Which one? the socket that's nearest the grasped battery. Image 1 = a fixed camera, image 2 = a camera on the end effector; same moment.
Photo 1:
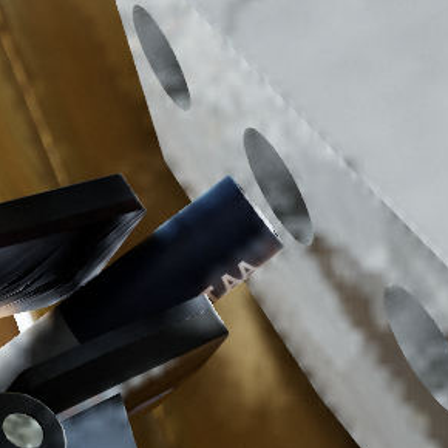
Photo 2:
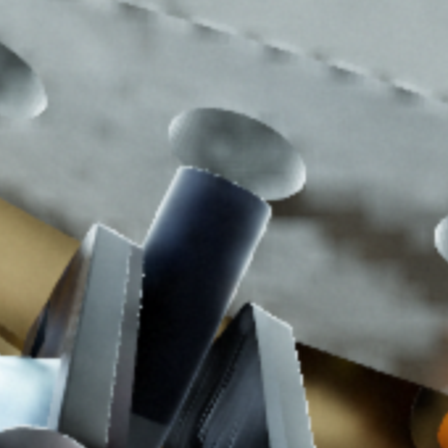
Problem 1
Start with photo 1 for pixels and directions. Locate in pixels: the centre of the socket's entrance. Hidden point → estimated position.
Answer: x=277, y=186

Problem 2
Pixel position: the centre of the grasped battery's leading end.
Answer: x=259, y=209

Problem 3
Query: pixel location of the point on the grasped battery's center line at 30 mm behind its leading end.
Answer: x=100, y=331

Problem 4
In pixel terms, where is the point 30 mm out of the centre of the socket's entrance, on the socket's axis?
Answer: x=100, y=282

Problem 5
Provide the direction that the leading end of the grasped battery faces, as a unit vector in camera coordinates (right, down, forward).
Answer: [0.79, -0.61, 0.00]

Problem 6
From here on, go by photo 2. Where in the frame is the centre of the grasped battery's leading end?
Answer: x=226, y=187

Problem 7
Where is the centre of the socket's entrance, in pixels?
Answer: x=236, y=156

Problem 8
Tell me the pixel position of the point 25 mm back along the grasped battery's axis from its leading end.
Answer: x=148, y=354

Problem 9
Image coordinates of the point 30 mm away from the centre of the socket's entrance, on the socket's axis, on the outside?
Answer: x=151, y=351

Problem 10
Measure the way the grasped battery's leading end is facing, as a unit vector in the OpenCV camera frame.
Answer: [0.43, -0.89, 0.15]

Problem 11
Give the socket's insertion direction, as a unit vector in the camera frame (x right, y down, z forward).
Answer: [0.40, -0.80, 0.46]

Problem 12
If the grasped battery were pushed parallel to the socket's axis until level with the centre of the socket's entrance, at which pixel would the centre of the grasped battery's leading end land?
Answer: x=235, y=166

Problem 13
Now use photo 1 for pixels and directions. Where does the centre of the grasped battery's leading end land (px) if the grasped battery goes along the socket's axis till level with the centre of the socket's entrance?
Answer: x=280, y=198

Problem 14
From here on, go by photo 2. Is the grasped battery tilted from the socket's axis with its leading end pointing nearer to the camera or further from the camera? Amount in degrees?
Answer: nearer, 19°

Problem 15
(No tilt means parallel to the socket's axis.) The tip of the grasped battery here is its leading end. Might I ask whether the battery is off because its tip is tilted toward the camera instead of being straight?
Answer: Yes

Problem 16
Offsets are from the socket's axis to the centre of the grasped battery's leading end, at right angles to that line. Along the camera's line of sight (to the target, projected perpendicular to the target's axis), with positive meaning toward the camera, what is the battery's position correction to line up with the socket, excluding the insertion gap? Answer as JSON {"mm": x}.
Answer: {"mm": 2}

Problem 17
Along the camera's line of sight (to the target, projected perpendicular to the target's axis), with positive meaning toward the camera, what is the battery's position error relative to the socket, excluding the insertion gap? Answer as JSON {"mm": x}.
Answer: {"mm": -2}

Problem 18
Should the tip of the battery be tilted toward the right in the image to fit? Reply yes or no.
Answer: no

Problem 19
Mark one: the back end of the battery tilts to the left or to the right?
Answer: left

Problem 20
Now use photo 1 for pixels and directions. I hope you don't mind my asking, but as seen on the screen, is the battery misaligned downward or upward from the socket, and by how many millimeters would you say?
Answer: Downward, 2 mm
